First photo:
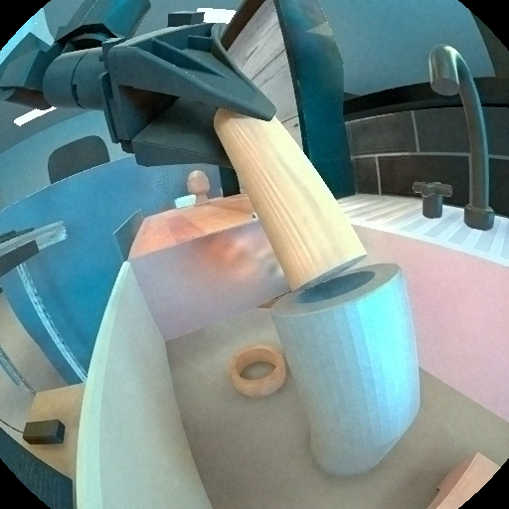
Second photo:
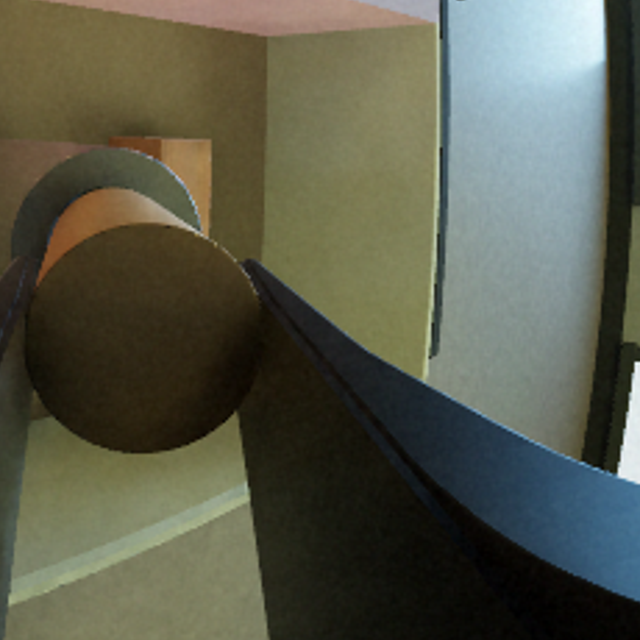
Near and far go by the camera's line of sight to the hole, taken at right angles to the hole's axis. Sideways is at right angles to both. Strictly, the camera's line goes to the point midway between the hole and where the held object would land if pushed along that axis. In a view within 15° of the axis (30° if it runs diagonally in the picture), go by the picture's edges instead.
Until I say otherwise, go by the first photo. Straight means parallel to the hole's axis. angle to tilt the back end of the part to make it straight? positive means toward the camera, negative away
+13.6°
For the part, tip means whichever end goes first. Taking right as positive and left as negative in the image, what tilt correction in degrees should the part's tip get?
-8.0°
